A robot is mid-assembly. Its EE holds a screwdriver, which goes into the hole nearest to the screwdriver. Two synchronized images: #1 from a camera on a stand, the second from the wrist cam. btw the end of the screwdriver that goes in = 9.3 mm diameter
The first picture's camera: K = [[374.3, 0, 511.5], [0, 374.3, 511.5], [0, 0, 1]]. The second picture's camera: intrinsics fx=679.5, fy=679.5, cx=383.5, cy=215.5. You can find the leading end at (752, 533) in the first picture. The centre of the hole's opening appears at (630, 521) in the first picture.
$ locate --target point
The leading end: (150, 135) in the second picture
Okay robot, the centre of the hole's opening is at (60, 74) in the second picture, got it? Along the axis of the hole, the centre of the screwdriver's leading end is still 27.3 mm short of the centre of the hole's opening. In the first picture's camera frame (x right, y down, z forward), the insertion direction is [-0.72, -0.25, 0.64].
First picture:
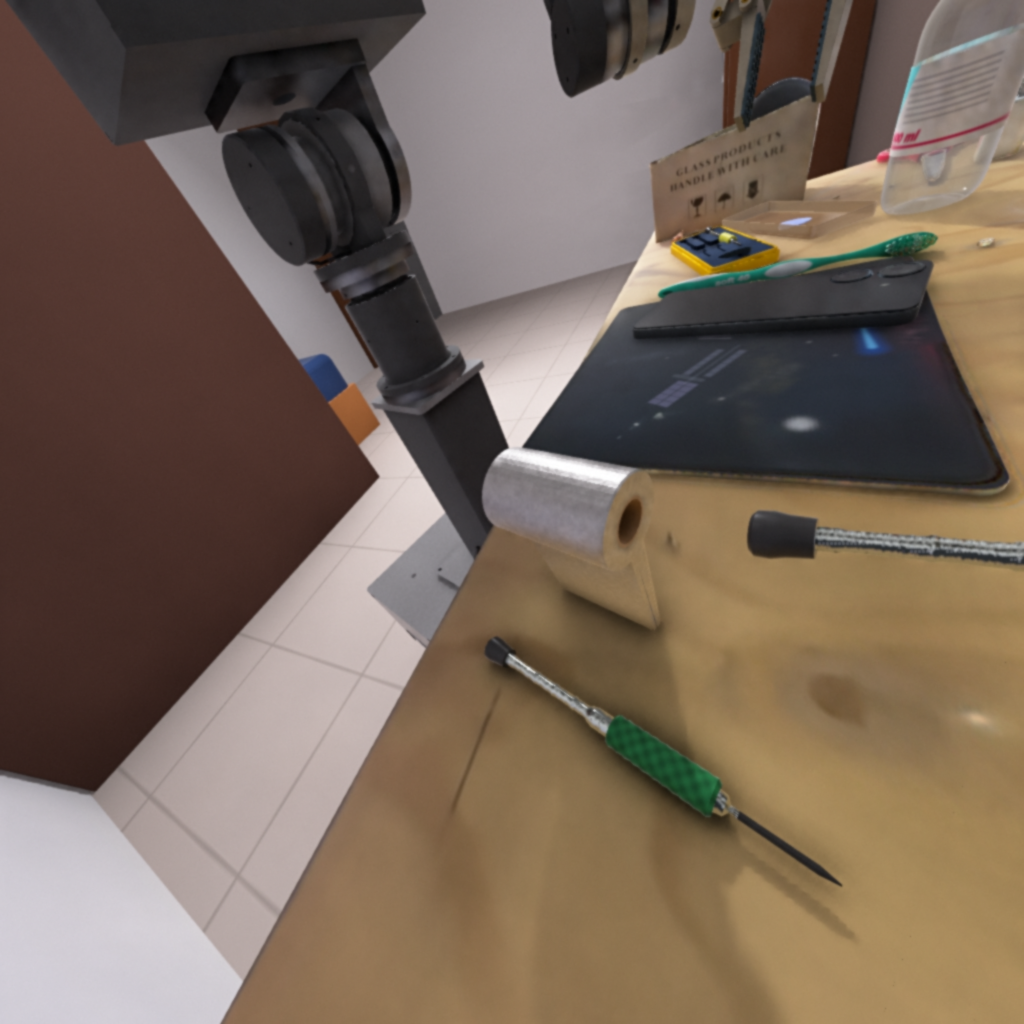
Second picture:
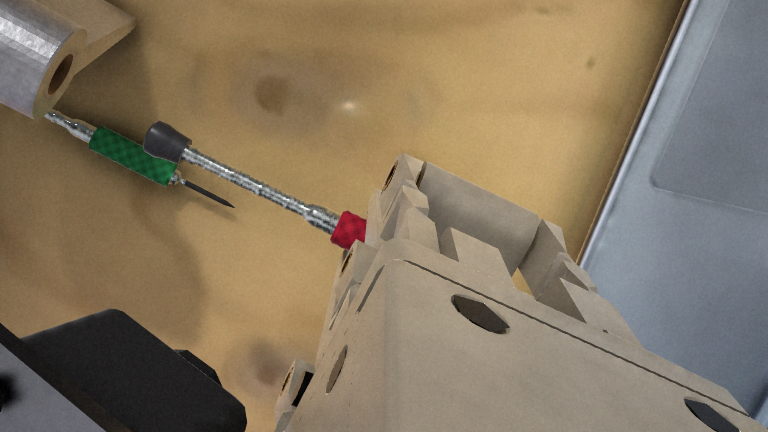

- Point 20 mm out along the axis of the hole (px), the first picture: (712, 545)
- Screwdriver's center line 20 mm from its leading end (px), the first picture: (895, 545)
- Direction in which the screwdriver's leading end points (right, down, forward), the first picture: [-0.72, -0.06, 0.69]
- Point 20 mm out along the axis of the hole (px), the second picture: (132, 112)
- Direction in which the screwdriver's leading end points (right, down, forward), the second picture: [-0.90, -0.44, -0.06]
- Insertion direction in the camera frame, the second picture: [-0.85, -0.46, -0.25]
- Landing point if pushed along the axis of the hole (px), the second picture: (48, 81)
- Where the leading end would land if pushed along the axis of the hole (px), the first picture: (625, 501)

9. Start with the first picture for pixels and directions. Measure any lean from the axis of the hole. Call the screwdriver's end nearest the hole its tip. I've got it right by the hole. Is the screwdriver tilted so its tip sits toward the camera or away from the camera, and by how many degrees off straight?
Tip away from the camera, 4°

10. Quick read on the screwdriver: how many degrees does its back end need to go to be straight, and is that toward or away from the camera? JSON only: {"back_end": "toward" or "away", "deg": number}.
{"back_end": "away", "deg": 4}

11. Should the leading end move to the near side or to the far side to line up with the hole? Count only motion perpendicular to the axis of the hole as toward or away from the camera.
Far side

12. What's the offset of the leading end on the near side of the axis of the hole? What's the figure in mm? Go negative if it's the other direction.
6.3

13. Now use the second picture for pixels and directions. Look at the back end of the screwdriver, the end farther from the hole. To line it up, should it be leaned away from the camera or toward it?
Away

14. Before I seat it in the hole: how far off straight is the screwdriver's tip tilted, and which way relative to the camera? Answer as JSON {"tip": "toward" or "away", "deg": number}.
{"tip": "away", "deg": 11}

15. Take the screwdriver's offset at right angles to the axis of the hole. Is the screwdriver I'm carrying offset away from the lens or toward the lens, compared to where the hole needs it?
It's offset toward the lens.
